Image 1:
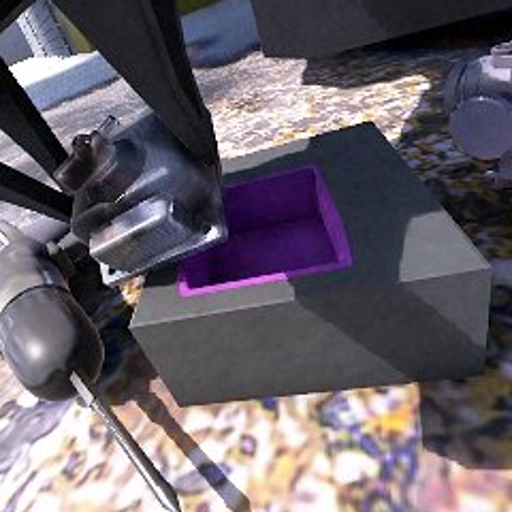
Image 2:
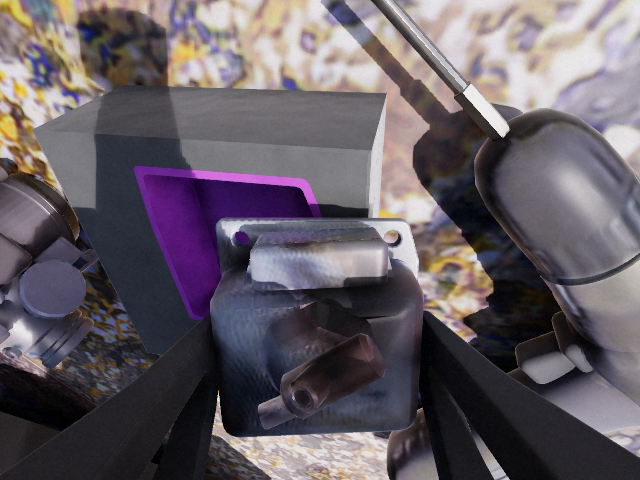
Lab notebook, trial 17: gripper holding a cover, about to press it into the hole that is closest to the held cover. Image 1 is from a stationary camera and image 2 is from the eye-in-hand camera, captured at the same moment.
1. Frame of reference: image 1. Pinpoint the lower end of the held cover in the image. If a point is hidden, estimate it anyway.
[161, 197]

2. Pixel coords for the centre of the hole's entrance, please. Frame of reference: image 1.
[253, 221]

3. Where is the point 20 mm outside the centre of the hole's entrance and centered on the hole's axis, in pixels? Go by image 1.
[239, 180]

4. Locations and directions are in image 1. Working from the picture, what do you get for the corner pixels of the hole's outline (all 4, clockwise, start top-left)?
[194, 196], [315, 166], [347, 260], [172, 293]

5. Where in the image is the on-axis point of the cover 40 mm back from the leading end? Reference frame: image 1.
[89, 137]

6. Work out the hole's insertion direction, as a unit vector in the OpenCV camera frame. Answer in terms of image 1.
[0.32, 0.81, 0.50]

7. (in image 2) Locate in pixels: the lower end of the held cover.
[320, 323]

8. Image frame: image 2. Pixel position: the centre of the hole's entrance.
[243, 264]

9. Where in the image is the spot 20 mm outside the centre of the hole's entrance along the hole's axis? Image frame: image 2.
[220, 304]

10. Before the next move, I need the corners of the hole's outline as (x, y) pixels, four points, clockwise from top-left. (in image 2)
[138, 173], [321, 188], [327, 336], [190, 314]

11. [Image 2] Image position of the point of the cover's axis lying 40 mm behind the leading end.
[323, 417]

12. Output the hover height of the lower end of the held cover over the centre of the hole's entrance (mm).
20.2 mm

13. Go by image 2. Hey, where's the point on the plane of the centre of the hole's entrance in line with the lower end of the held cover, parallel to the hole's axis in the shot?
[333, 278]

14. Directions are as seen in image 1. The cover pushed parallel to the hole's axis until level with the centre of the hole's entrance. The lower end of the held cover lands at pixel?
[179, 236]

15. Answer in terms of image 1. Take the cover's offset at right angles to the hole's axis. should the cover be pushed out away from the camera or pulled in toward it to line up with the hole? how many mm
pulled in toward the camera, 10.4 mm

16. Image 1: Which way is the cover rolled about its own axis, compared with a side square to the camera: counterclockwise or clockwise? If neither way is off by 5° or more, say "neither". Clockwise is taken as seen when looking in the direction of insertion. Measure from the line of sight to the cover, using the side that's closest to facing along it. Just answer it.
clockwise

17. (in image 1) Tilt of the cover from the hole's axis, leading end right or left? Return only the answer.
right

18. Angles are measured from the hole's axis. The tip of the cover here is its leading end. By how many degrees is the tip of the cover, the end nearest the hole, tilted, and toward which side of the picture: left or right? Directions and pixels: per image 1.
19° to the right

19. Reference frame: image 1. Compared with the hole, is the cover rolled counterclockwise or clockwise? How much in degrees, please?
0°

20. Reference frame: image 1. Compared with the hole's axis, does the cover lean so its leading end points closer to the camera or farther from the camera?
farther

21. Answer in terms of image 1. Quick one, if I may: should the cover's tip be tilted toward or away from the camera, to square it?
Toward

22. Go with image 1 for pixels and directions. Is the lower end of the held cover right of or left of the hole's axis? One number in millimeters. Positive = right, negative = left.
-31.7

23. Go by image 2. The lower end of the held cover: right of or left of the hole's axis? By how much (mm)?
right, 31.5 mm

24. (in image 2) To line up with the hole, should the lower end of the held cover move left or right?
left
